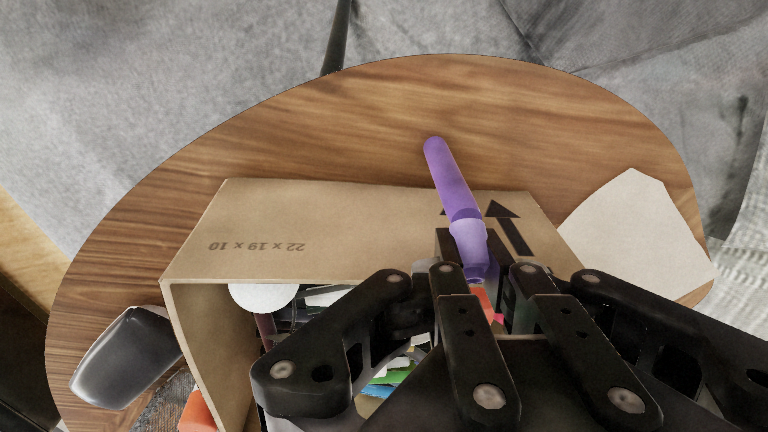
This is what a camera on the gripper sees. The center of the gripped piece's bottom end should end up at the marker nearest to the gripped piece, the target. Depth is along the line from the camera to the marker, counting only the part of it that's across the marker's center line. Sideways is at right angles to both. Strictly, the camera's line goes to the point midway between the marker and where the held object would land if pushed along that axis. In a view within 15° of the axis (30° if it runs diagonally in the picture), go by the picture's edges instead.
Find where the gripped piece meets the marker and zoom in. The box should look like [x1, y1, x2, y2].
[380, 130, 560, 310]
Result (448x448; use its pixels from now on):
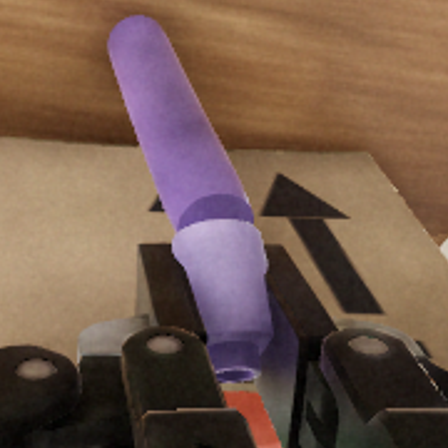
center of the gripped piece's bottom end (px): [215, 237]
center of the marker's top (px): [215, 225]
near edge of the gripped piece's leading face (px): [203, 219]
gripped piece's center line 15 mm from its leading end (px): [224, 314]
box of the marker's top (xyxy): [177, 193, 254, 256]
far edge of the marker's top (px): [226, 253]
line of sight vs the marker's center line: 38°
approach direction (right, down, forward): [-0.04, -0.57, 0.82]

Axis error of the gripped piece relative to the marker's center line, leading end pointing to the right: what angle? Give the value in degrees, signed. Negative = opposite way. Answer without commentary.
13

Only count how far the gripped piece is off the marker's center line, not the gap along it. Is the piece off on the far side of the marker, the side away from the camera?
No

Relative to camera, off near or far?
Near

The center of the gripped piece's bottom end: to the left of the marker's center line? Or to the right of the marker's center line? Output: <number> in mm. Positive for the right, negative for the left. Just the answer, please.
-1

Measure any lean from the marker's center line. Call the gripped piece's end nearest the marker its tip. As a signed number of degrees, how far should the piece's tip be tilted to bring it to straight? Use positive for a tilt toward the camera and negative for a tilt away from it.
-25°

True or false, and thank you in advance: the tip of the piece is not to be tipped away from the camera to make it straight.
False
